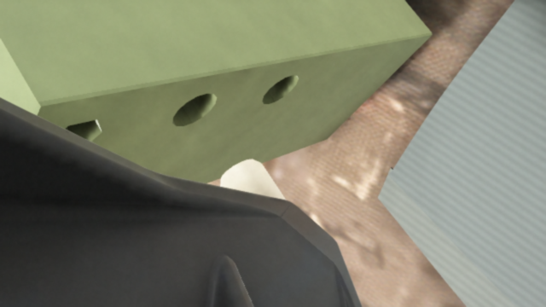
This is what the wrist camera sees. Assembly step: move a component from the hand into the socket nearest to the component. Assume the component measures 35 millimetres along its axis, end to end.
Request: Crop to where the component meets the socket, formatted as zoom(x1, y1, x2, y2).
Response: zoom(140, 60, 290, 210)
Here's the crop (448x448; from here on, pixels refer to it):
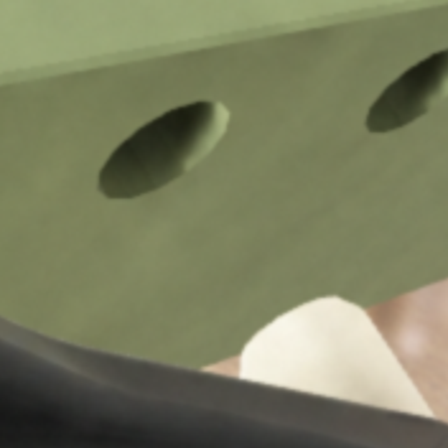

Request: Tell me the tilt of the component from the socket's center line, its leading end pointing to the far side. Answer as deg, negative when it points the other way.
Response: -2

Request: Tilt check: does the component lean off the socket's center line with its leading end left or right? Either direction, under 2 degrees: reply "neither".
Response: neither

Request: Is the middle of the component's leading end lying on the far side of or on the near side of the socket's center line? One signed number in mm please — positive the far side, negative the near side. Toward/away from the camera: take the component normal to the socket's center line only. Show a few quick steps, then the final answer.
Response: Leading end at [286, 323], socket at [164, 151]
Gap along the axis ≈ 13.5 mm
Pushed straight in, it lands at [162, 138]
Its miss has a component of 11.3 px to the near side
Scale that way ≈ 6.49 px/mm
Offset = 11.3 / 6.49 = 1.7 mm
Final answer: -1.7
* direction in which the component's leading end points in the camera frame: [-0.54, -0.81, 0.22]
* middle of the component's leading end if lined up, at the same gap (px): [286, 333]
